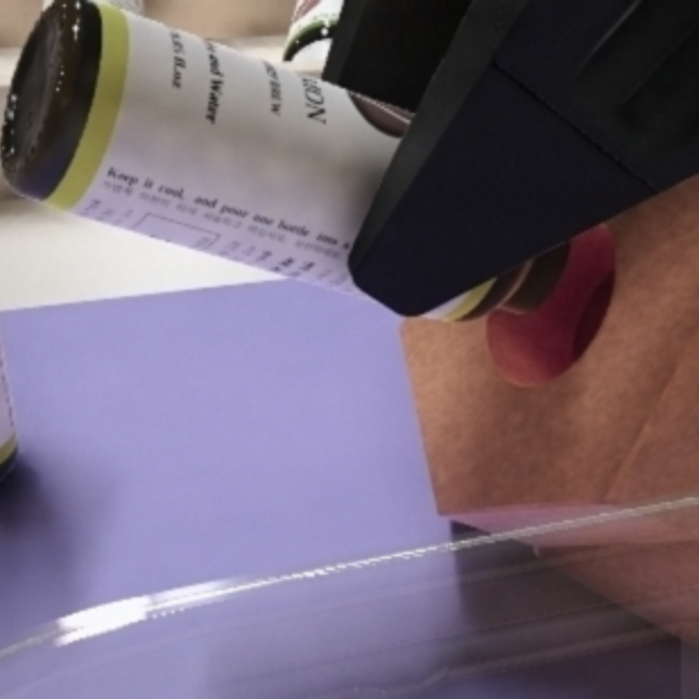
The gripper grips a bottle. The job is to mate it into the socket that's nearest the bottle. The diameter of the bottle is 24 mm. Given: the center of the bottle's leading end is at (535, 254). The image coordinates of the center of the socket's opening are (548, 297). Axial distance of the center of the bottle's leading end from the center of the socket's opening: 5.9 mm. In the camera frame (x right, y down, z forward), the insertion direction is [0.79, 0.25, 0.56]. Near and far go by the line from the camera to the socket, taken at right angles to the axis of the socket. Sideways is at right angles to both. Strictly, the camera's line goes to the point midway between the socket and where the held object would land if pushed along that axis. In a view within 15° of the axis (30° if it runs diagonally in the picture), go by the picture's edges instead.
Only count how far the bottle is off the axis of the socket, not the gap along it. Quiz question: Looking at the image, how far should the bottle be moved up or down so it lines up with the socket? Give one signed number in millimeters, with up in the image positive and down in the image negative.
-4.5 mm
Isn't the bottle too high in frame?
Yes
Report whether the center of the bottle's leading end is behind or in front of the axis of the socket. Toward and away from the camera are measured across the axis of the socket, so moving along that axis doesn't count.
In front
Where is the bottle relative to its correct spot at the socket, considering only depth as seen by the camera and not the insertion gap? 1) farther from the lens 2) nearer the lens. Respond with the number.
2
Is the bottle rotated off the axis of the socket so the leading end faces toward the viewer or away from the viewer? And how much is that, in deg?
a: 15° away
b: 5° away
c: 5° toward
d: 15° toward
c
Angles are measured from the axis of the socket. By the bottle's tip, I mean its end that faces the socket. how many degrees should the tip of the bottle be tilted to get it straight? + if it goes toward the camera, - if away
-5°
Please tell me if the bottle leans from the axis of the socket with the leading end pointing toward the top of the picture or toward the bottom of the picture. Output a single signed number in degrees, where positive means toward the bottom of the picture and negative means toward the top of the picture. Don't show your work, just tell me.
-5
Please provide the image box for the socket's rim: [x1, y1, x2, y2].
[486, 208, 615, 386]
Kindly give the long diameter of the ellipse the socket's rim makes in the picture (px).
187 px
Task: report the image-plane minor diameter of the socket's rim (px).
113 px
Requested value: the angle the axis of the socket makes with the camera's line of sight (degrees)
52°
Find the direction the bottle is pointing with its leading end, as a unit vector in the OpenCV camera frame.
[0.86, 0.20, 0.47]
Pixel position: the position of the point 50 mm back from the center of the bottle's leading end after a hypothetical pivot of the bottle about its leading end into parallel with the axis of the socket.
(218, 114)
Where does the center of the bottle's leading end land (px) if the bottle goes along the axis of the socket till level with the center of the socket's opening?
(568, 269)
